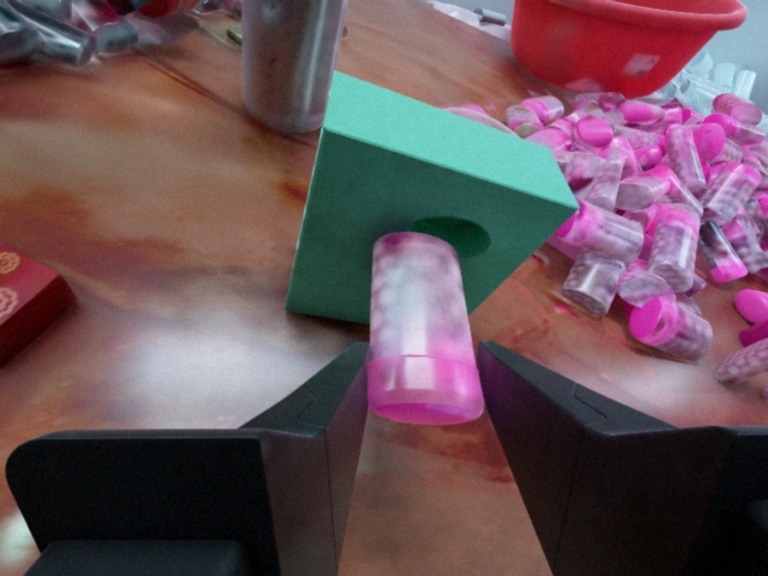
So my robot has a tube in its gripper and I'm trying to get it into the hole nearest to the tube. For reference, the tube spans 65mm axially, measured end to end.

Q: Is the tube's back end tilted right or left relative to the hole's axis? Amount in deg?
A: left, 1 degree
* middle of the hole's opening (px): (450,237)
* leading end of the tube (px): (417,249)
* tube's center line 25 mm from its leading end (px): (421,302)
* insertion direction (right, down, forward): [-0.01, -0.81, 0.59]
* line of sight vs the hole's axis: 46 degrees
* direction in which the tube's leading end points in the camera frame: [0.01, -0.82, 0.57]
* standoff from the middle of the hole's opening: 5.0 mm
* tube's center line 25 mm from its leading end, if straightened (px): (422,301)
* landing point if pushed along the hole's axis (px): (416,240)
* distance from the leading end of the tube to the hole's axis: 13.5 mm
